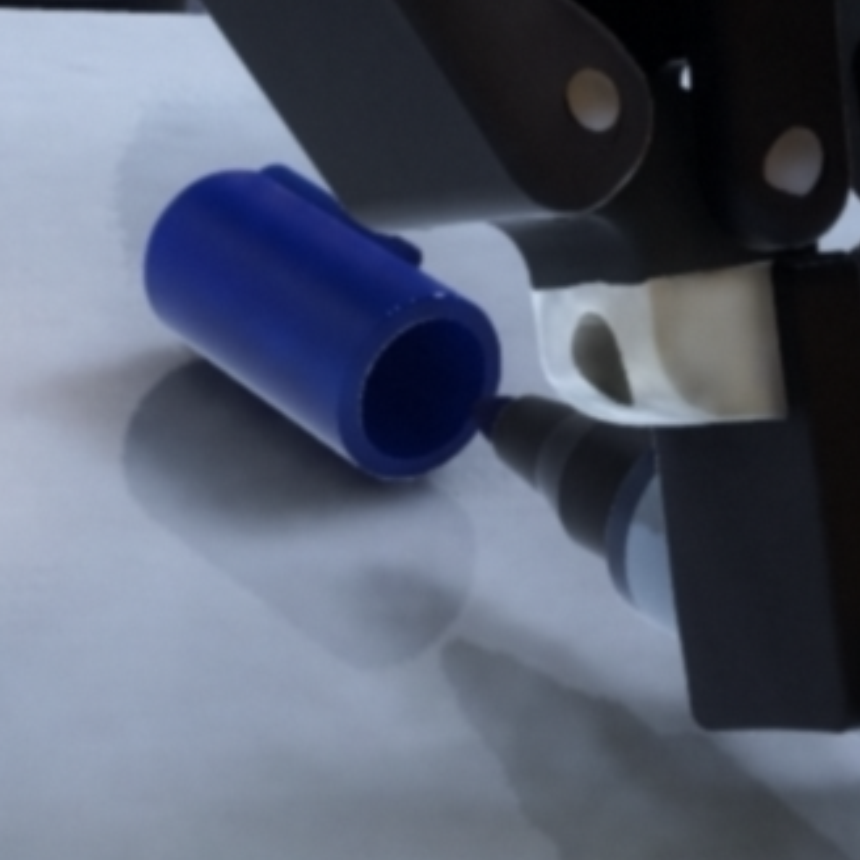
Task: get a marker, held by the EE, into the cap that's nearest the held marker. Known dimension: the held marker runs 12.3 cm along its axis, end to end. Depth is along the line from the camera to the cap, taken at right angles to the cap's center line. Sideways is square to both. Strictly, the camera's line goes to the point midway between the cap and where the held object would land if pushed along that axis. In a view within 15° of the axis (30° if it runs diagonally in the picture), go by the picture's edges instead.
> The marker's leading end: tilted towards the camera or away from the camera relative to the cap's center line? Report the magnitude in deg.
3° away

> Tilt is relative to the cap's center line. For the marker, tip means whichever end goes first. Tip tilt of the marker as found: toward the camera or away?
As found, the tip is tilted 3° away from the camera.

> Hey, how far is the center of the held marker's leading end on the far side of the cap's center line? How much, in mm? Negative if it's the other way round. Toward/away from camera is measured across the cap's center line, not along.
-2

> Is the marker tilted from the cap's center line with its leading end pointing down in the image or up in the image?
Down

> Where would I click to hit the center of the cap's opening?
[422, 389]

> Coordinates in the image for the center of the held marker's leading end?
[477, 406]

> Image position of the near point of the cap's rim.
[375, 357]

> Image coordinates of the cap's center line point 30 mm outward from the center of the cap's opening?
[624, 523]

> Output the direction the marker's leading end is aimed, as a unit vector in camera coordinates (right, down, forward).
[-0.56, -0.32, 0.76]

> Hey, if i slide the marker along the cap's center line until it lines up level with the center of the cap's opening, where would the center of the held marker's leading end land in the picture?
[417, 367]
